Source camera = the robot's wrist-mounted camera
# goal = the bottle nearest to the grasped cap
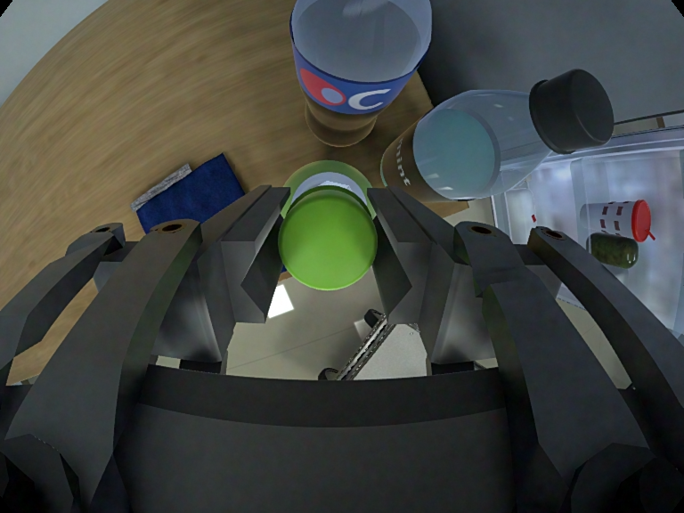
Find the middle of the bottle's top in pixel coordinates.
(331, 210)
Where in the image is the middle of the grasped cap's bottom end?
(328, 229)
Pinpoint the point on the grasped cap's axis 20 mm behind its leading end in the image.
(327, 243)
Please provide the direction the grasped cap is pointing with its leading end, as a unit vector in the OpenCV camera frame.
[-0.03, -0.29, 0.96]
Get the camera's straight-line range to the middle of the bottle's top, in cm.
13.0 cm
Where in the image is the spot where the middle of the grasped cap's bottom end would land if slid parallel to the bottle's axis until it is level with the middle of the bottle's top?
(326, 226)
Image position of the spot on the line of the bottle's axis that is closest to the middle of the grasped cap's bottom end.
(334, 210)
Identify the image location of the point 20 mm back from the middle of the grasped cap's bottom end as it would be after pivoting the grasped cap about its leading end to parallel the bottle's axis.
(330, 234)
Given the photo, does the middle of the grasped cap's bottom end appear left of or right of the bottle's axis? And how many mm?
left, 2.2 mm
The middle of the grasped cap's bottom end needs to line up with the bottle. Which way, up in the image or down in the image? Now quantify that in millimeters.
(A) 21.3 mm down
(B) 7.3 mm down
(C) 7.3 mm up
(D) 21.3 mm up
C
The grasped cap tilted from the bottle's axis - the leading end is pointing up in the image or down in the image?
up
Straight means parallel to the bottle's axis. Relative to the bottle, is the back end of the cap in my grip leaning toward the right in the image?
No
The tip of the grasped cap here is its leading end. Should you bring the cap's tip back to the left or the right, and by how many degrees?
The left, 2°
